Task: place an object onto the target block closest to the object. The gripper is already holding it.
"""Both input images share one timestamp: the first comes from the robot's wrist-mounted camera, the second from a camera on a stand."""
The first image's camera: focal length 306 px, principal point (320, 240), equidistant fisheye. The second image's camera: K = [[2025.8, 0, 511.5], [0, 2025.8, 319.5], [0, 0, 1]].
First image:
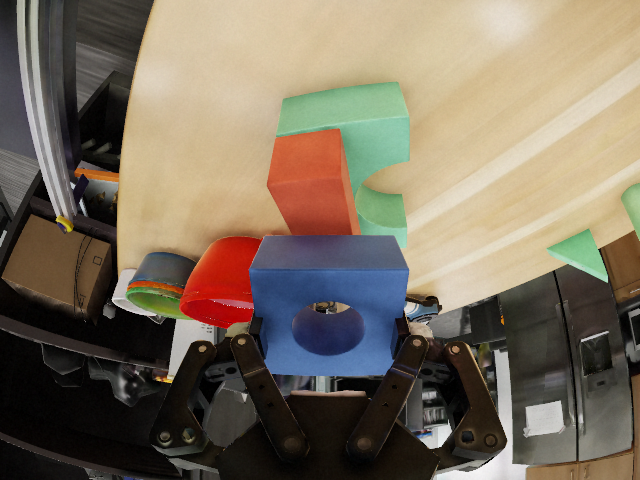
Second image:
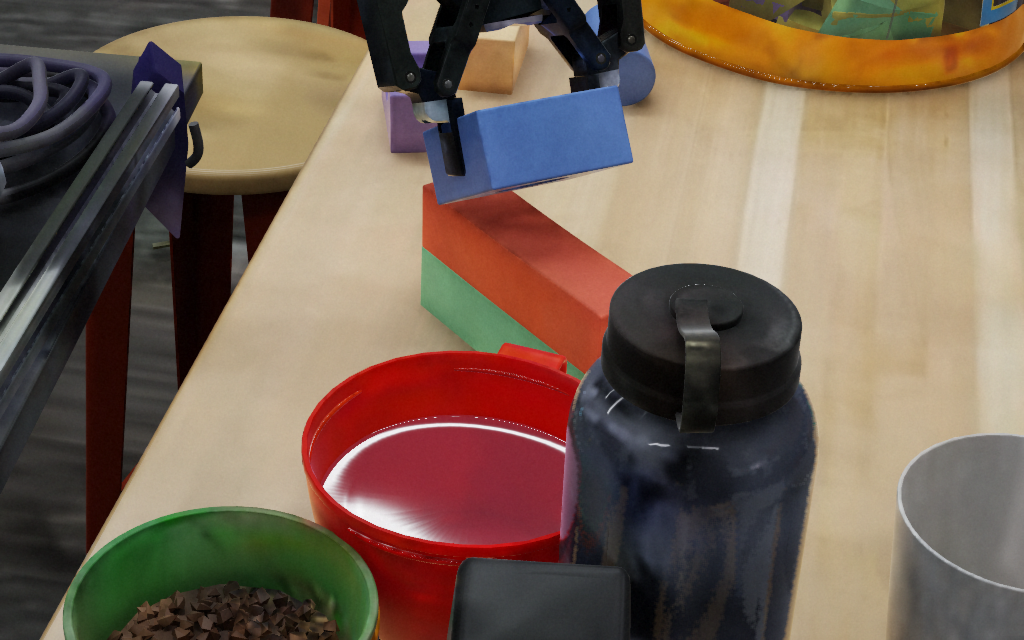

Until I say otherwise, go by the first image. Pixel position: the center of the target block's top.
(330, 254)
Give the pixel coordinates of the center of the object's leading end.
(329, 289)
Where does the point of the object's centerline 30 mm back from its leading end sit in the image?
(329, 321)
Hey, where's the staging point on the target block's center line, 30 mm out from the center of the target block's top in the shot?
(330, 296)
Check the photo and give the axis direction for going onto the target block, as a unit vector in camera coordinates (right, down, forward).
[0.02, -0.86, 0.50]
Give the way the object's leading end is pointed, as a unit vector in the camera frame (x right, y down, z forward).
[0.03, -0.43, 0.90]
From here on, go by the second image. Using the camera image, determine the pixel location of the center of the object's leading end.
(533, 184)
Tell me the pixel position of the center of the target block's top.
(536, 237)
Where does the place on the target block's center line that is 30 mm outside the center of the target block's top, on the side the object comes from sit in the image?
(539, 185)
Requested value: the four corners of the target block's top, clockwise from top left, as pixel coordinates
(420, 184), (480, 165), (662, 295), (600, 319)
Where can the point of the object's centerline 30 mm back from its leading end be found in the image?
(521, 124)
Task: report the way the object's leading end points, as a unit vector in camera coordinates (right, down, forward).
[0.20, 0.98, 0.04]
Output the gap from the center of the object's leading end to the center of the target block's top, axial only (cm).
2.77 cm
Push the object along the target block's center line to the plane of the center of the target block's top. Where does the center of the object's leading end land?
(531, 232)
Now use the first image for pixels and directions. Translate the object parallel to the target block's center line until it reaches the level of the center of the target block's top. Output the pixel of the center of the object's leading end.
(329, 250)
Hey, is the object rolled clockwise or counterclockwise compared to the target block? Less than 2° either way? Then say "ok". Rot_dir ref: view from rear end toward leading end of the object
Clockwise
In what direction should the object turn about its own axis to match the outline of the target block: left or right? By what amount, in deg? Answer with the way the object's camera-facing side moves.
Left, 11°
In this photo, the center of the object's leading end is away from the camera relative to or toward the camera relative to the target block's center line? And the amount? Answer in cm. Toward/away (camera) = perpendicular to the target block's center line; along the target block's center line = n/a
Toward, 0.54 cm
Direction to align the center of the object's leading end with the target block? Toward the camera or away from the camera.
Away
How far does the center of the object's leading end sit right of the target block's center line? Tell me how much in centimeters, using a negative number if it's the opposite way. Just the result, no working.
-0.05
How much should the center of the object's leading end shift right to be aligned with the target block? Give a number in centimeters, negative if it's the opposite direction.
0.05
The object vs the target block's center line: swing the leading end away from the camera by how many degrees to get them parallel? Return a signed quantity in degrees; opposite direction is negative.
-34
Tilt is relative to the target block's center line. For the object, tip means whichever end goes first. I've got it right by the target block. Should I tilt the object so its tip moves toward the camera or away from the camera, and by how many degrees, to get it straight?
Tip toward the camera, 34°
